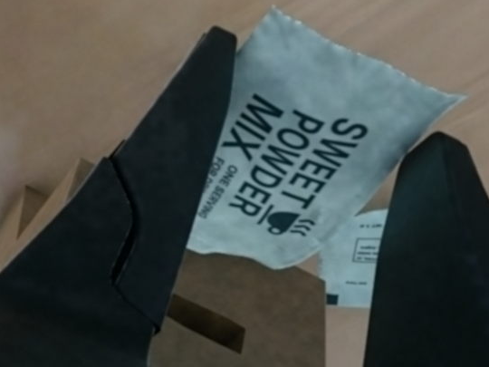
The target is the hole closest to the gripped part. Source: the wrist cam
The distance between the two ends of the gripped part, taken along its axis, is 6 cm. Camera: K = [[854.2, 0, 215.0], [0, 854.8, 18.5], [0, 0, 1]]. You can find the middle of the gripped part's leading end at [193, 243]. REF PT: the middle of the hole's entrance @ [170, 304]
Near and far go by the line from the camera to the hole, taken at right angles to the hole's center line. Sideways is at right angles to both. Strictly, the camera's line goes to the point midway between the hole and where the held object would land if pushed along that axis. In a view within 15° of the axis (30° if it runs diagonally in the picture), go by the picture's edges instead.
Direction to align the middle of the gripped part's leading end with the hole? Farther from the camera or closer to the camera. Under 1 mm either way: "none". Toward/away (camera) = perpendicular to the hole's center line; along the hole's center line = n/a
none
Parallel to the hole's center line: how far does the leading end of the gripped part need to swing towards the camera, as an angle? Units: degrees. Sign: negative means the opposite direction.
10
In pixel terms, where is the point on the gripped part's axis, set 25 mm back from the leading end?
[257, 178]
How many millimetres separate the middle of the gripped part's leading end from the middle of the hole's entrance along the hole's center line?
15.9 mm
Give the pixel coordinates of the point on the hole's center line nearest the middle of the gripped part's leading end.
[213, 262]
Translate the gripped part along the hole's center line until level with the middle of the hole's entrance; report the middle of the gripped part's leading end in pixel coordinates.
[151, 286]
